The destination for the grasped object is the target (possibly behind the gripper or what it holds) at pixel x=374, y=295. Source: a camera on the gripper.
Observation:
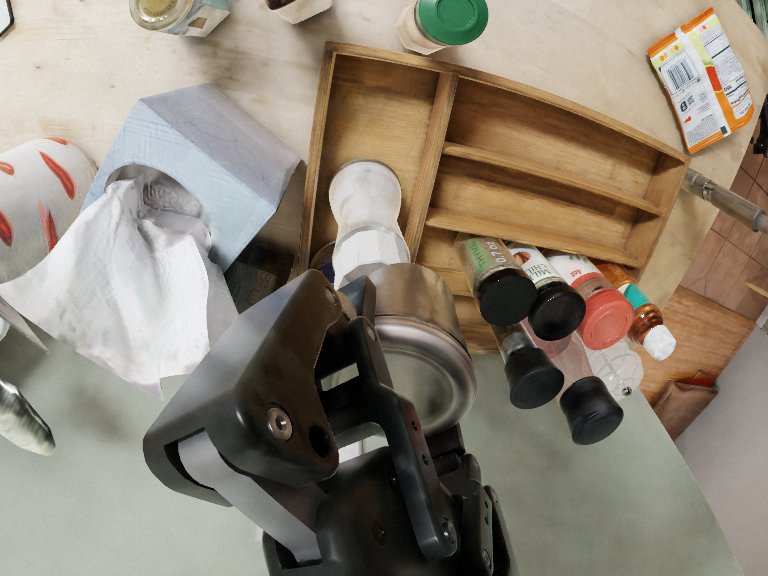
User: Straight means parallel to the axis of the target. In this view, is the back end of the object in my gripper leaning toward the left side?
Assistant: Yes

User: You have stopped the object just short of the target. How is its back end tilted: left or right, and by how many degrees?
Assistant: Left, 11.3°

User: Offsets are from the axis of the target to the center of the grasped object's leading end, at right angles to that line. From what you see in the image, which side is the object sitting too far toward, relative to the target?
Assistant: The right

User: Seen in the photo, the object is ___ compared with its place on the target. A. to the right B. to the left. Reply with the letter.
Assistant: A

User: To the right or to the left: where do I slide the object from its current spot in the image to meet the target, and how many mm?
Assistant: To the left, 15.1 mm
